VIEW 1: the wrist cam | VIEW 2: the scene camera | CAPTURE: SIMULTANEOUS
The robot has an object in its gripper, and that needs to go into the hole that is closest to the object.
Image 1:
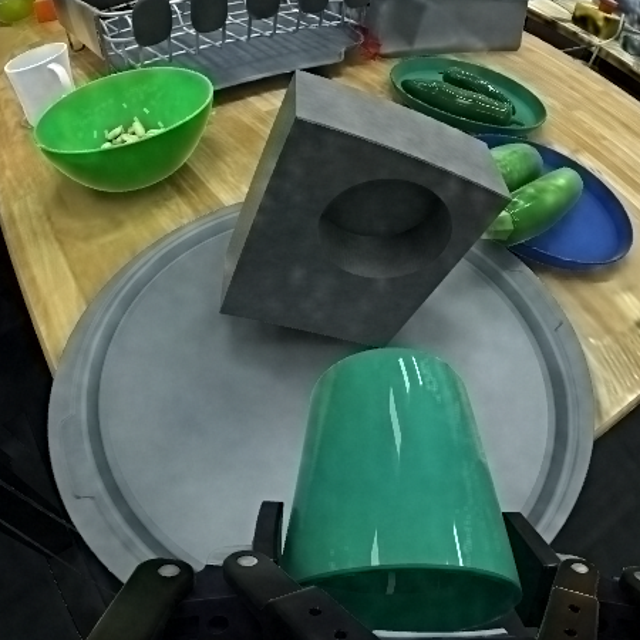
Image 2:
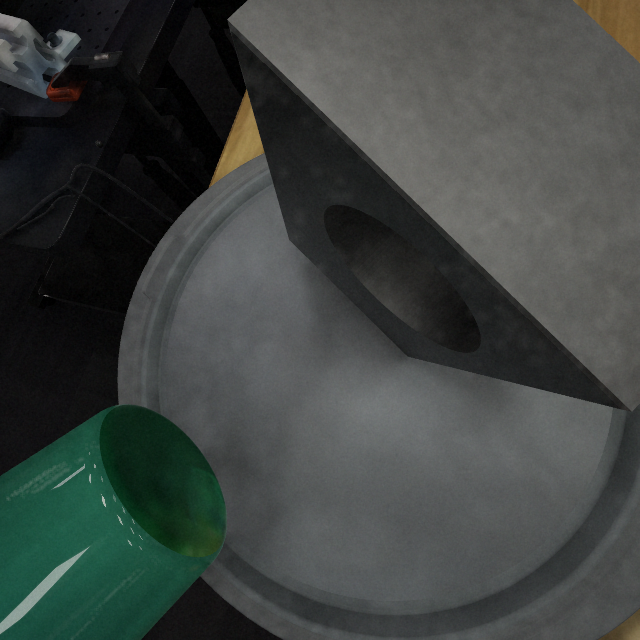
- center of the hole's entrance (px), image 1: (385, 232)
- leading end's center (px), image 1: (390, 395)
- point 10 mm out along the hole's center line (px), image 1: (387, 246)
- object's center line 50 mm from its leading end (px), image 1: (394, 516)
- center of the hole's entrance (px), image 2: (392, 283)
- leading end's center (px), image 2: (175, 469)
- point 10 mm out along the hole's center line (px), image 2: (372, 304)
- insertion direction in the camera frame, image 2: [0.70, -0.71, 0.04]
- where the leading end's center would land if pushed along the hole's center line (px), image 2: (375, 267)
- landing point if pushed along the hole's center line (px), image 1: (369, 229)

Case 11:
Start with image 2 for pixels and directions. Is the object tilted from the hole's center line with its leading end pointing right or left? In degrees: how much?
right, 5.9°

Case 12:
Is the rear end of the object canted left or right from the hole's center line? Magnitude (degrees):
left, 5.9°

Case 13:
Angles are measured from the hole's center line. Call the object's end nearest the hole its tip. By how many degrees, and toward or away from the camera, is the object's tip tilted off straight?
6.2 degrees, away from the camera.

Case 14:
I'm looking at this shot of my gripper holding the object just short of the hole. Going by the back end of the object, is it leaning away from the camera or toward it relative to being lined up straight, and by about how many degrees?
Toward the camera, 6.2°

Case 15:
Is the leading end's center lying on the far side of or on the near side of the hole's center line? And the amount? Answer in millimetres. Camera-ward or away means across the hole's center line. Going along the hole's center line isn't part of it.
far side, 0.7 mm
